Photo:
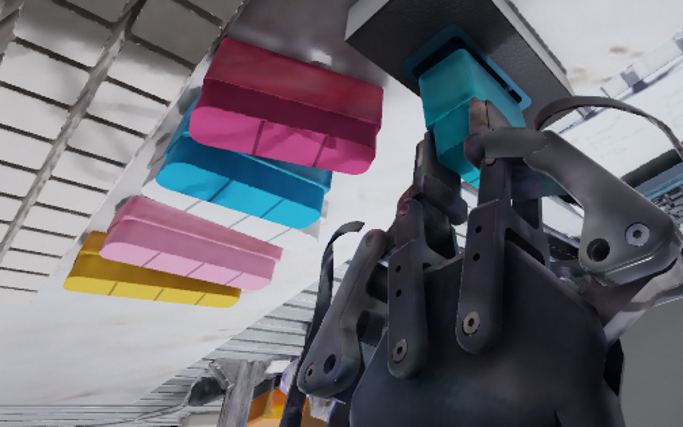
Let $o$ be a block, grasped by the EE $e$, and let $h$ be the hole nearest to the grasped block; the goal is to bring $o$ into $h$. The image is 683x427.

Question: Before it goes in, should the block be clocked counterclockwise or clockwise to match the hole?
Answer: counterclockwise

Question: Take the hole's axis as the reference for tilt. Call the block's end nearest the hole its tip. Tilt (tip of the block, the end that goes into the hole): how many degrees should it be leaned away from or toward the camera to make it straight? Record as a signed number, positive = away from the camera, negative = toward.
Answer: 4°

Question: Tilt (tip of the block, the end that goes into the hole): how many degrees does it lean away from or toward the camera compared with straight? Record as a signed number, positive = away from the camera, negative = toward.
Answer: -4°

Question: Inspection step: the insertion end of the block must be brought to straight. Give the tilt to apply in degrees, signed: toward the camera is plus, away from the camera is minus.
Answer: -4°
